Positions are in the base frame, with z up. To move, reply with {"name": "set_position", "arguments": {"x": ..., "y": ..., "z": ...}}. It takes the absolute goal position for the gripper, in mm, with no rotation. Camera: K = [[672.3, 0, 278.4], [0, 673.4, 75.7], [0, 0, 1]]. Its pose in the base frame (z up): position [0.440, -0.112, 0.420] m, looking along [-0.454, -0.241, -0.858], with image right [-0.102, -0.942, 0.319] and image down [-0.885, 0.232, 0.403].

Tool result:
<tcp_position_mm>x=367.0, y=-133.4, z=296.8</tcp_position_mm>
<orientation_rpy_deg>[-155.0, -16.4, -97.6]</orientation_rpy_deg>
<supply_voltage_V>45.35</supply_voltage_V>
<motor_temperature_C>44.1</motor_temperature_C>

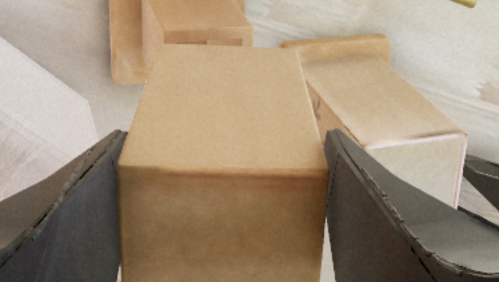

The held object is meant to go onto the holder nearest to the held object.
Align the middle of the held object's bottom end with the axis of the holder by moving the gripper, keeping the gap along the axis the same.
{"name": "set_position", "arguments": {"x": 369.7, "y": -134.0, "z": 296.8}}
